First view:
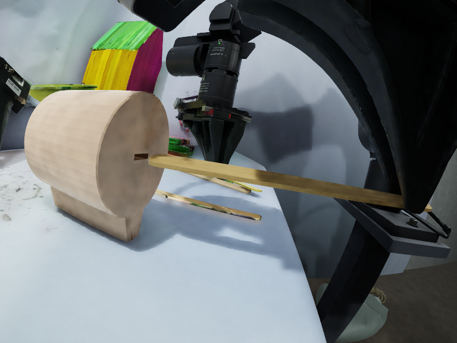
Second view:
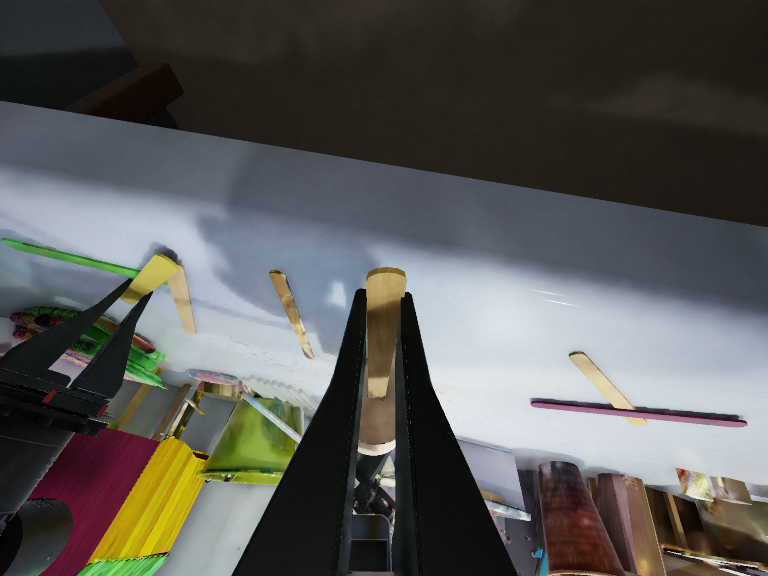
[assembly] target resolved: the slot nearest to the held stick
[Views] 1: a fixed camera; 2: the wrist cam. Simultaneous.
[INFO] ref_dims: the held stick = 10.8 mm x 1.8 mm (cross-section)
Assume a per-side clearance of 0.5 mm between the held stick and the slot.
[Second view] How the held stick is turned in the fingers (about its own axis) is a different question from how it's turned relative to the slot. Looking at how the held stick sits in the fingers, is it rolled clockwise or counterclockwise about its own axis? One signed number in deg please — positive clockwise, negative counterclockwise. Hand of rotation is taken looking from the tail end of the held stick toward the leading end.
-2
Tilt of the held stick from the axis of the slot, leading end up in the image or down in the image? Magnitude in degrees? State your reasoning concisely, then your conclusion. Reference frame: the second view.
Leading end at (376, 395)
50 mm back along its center line: (378, 372)
If it were straight, that would be at (379, 368)
The difference has a component of 4.3 px down in the image
At about 1.93 px/mm, that's 4.3 / 1.93 = 2.2 mm
Its tail end leans asin(2.2 / 50) = 3° that way, so its leading end points up in the image
So: up, 3 deg
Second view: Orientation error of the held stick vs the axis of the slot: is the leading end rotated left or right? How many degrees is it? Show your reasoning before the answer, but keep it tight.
Leading end at (376, 395)
50 mm back along its center line: (378, 372)
If it were straight, that would be at (379, 368)
The difference has a component of 1.1 px left
At about 1.97 px/mm, that's 1.1 / 1.97 = 0.6 mm
Its tail end leans asin(0.6 / 50) = 1° that way, so its leading end points right
So: right, 1 deg
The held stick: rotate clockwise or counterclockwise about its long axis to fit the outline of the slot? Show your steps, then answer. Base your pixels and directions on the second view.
Across its leading end, its midline runs from (370, 395) to (383, 395)
Matched to the slot, that would run from (371, 393) to (382, 396)
So it's rolled about 15° counterclockwise
So: clockwise
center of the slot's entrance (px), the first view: (141, 156)
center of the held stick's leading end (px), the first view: (150, 158)
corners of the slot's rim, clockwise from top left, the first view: (134, 154), (148, 153), (147, 159), (133, 160)
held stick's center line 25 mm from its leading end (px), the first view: (205, 167)
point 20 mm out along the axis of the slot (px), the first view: (182, 166)
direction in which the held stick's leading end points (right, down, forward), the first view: [-0.98, -0.17, 0.12]
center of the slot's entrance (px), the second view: (376, 396)
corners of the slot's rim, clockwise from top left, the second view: (368, 392), (385, 397), (384, 401), (367, 396)
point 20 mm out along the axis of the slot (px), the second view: (377, 388)
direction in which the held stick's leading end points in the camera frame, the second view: [-0.04, 0.53, 0.84]
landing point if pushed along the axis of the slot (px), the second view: (376, 397)
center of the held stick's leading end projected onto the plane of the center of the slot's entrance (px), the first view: (141, 156)
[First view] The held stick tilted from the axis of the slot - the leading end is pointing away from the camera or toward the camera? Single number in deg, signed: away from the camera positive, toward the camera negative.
0
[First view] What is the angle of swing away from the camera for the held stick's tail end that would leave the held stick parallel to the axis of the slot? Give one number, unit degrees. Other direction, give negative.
0
